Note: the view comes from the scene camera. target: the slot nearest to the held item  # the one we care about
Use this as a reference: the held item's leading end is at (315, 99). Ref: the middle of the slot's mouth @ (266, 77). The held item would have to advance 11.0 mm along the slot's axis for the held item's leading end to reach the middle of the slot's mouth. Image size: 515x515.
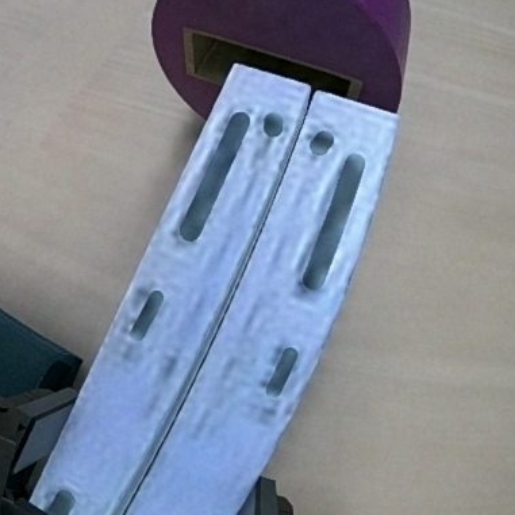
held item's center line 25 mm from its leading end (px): (291, 162)
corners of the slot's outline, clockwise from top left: (191, 31), (352, 80), (338, 121), (194, 74)
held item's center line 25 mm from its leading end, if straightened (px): (294, 153)
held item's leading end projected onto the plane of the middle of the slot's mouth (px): (322, 78)
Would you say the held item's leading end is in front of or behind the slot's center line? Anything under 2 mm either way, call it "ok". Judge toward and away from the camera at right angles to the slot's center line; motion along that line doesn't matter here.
in front
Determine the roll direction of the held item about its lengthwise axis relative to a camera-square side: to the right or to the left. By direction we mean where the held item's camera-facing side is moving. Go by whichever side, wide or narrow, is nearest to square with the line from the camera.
left
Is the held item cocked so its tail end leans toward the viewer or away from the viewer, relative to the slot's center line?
away
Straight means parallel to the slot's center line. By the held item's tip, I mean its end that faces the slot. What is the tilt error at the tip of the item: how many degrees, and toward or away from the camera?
16° toward the camera
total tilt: 16 degrees
